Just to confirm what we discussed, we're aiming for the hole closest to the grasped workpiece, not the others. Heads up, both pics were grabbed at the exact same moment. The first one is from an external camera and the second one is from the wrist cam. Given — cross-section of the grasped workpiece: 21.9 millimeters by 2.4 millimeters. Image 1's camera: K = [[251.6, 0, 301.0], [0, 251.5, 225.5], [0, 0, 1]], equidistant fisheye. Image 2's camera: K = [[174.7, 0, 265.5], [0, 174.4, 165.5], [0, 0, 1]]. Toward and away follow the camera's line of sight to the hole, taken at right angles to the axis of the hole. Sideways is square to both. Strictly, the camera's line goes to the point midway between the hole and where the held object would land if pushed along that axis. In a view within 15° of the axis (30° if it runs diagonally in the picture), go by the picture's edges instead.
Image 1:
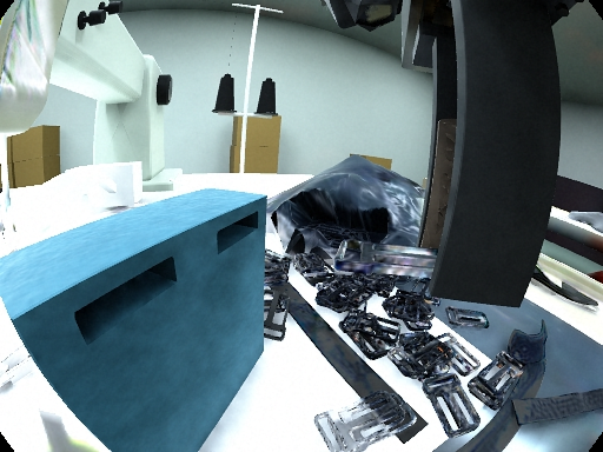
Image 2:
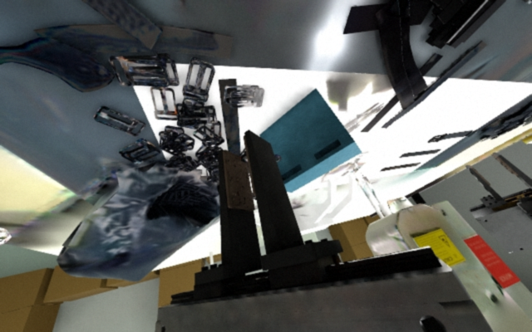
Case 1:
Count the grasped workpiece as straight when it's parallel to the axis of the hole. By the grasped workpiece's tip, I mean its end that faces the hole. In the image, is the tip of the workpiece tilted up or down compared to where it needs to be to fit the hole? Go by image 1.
down
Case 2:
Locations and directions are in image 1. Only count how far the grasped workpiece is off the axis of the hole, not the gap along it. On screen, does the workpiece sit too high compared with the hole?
No
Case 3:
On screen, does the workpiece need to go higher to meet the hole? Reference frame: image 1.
Yes
